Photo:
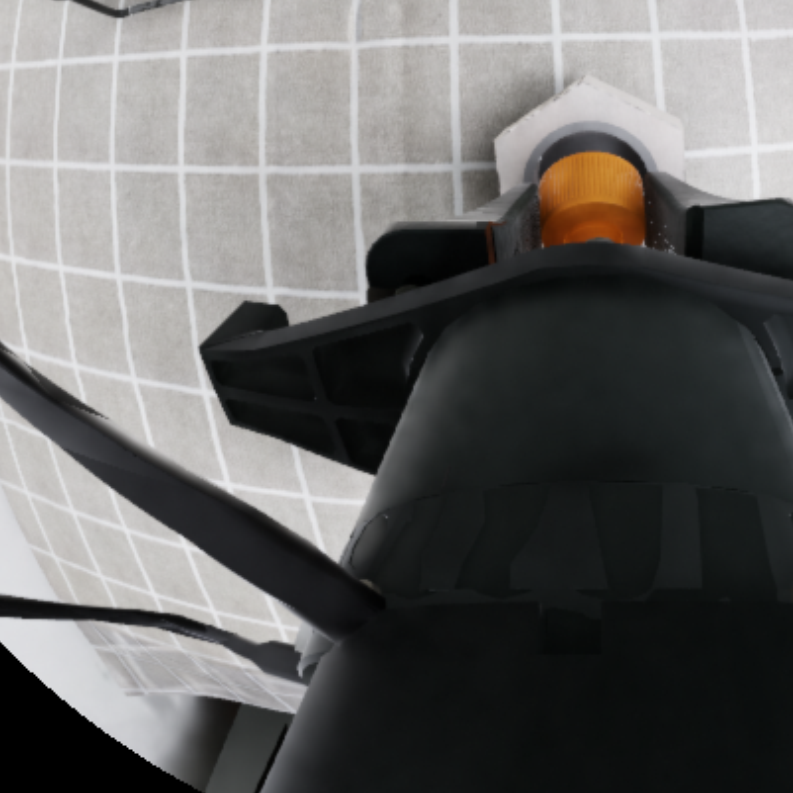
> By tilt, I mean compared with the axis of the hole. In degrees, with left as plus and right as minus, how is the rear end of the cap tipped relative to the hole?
-11.9°
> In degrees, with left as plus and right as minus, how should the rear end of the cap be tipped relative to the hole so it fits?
+11.9°
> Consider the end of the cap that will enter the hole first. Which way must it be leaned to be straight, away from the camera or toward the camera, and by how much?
Away from the camera, 21.4°
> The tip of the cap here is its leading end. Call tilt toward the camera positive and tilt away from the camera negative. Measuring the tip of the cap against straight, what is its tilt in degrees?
+21.4°
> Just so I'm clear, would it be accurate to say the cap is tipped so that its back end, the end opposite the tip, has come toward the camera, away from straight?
No
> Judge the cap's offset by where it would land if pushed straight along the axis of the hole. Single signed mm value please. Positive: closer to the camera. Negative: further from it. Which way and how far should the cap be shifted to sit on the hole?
-2
